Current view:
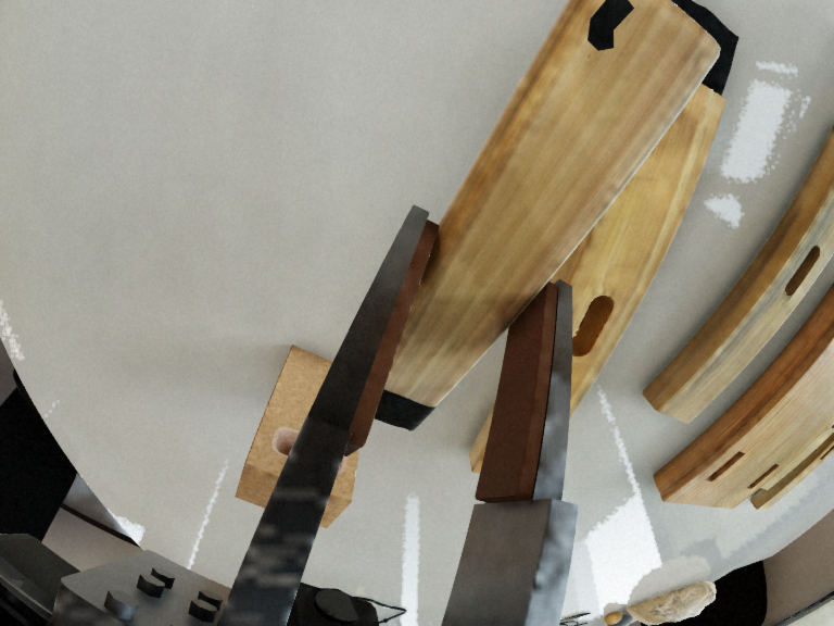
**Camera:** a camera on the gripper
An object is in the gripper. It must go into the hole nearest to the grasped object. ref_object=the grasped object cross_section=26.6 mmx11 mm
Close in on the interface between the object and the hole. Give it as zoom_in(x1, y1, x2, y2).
zoom_in(150, 100, 580, 530)
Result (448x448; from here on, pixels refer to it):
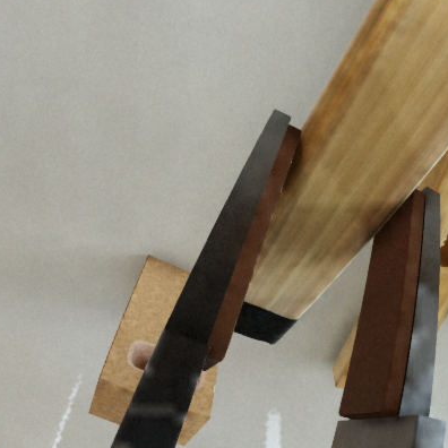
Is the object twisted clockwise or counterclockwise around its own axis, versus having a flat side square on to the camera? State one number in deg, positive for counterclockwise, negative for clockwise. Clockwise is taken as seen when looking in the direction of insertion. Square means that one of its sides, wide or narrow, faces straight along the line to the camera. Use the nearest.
18
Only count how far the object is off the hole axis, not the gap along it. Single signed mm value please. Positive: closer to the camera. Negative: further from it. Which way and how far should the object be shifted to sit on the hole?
6.5
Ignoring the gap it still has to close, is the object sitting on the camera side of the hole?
No
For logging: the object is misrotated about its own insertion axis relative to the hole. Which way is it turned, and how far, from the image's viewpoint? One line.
clockwise 3 degrees
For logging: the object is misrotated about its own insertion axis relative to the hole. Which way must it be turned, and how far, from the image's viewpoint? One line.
counterclockwise 3 degrees
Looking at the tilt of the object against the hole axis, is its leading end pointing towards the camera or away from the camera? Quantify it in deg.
12° away
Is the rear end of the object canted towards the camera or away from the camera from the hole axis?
Towards
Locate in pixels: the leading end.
[242, 321]
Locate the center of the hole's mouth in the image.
[167, 365]
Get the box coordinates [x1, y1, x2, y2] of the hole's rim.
[131, 342, 201, 387]
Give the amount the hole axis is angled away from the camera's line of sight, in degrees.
34
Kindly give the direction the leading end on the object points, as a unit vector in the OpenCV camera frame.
[-0.39, 0.63, 0.67]
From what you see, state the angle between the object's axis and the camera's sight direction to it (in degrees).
33
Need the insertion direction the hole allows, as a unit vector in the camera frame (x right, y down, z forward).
[-0.46, 0.72, 0.51]
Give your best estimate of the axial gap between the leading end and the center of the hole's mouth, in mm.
35.5
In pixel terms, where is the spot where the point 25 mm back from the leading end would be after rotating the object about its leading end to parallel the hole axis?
[277, 271]
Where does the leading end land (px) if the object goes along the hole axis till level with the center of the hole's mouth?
[204, 373]
